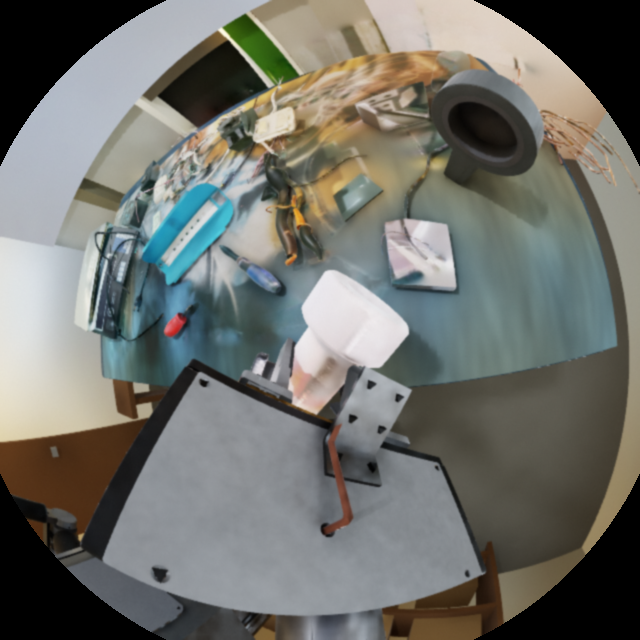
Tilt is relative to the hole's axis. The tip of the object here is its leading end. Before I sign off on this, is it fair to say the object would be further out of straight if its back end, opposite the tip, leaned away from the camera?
Yes

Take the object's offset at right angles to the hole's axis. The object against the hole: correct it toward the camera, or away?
away
